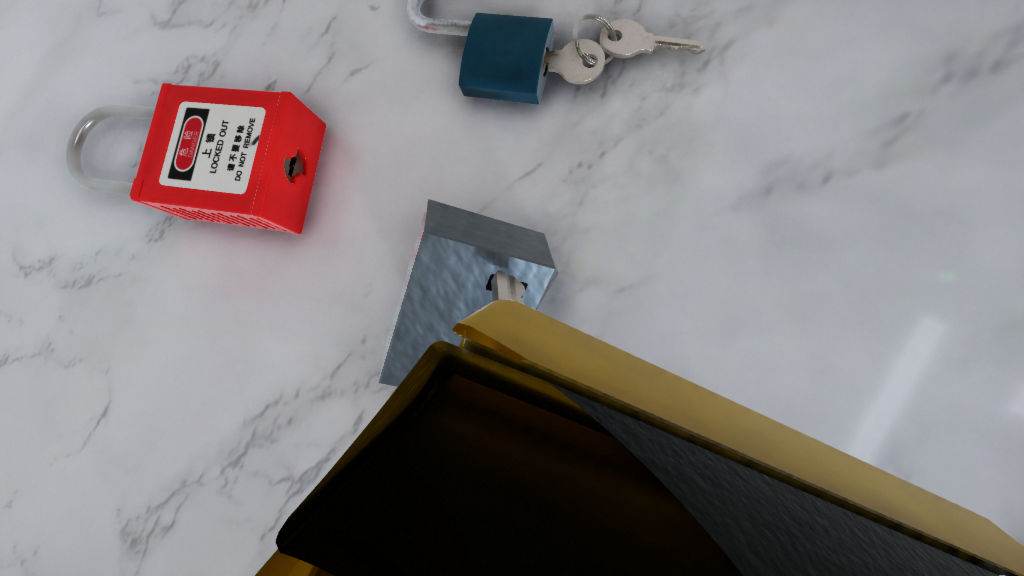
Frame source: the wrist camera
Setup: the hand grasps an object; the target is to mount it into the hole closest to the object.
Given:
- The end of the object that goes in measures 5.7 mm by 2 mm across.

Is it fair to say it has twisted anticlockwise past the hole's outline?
No
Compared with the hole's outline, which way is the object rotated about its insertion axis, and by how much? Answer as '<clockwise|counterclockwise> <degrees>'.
clockwise 7
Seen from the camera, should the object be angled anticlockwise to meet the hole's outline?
Yes
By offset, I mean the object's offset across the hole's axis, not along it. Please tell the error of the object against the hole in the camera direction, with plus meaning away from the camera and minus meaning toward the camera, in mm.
-3.6 mm
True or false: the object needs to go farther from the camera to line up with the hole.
True
